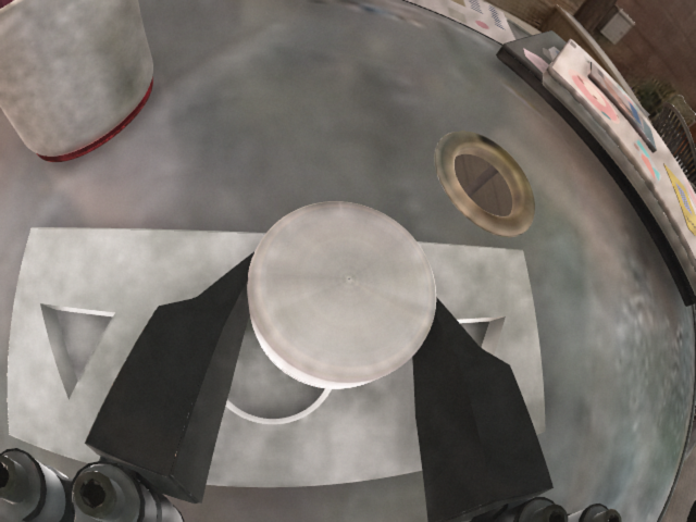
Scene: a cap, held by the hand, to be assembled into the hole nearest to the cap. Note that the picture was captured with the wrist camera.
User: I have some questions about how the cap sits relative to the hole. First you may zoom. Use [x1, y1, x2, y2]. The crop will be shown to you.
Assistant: [120, 140, 460, 480]
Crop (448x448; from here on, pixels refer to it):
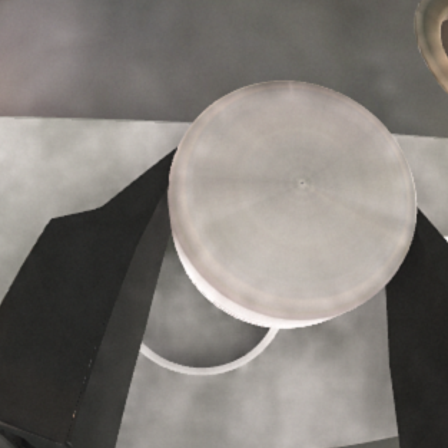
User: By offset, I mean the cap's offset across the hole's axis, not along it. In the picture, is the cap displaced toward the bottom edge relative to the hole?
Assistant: No
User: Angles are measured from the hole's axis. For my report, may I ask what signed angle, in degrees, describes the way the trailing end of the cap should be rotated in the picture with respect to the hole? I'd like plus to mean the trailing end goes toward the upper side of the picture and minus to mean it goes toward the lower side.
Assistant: -5.5°
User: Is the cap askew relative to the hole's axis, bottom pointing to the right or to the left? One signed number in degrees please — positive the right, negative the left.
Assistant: 1.1
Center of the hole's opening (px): [199, 285]
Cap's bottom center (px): [282, 218]
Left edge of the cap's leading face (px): [172, 212]
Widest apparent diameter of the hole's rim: 181 px
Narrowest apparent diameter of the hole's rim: 175 px
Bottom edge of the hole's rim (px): [197, 375]
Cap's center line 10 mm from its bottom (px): [291, 201]
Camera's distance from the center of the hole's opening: 9.9 cm
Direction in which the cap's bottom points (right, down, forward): [-0.21, 0.43, 0.88]
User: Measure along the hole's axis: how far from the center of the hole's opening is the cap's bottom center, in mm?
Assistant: Unclear from nearly end-on: probably 16 to 27 mm. A look from the side would settle it.
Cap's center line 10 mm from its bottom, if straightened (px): [292, 207]
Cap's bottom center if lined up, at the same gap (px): [197, 280]
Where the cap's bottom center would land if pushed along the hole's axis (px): [265, 236]
